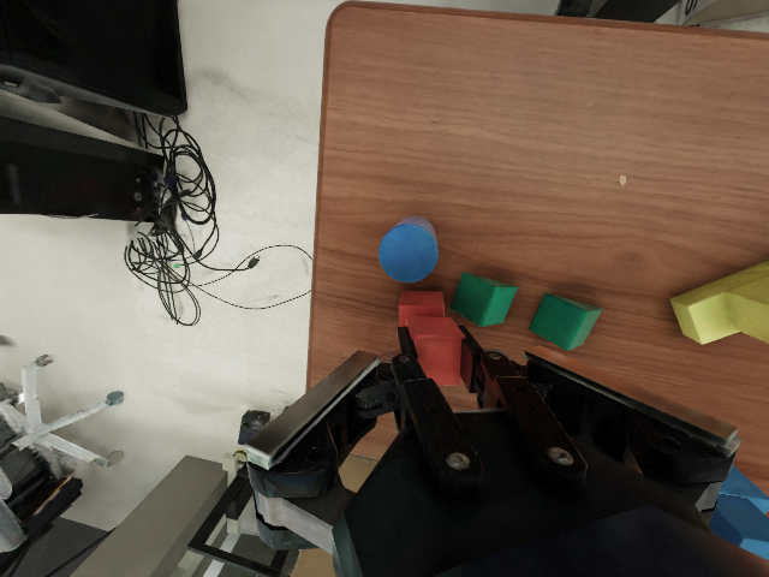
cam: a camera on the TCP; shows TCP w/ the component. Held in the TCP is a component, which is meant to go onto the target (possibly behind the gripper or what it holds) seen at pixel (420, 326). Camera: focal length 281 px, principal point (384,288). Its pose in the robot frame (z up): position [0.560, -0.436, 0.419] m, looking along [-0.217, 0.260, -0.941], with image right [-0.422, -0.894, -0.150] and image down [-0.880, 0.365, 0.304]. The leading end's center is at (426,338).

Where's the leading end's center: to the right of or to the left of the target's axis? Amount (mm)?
4 mm right

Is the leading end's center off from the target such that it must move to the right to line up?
No

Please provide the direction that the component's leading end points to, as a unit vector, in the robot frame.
[0.00, 0.19, -0.98]

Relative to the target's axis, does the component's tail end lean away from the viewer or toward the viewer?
Toward

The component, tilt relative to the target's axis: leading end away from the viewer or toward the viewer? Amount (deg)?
5° away

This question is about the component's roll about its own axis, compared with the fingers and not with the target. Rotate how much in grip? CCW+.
+4°

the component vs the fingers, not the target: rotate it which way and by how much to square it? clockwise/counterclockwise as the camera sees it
counterclockwise, 4°

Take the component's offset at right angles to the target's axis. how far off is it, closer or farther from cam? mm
farther, 5 mm

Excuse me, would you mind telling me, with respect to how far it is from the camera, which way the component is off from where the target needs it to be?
Too far from the camera

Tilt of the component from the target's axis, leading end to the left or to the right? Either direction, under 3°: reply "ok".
Left

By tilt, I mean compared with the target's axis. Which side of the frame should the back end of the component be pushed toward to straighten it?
Left

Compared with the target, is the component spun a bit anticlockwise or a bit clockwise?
clockwise

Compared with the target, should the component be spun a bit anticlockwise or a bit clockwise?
anticlockwise

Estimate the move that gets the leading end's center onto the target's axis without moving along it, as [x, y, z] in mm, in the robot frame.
[6.4, 1.4, 0.0]
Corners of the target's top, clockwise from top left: (398,304), (444,306), (443,348), (398,345)
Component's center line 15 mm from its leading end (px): (431,348)
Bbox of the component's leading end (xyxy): [402, 315, 451, 360]
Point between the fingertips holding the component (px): (429,340)
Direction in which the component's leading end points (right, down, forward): [-0.03, -0.23, 0.97]
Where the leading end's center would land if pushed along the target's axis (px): (426,334)
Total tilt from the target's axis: 11°
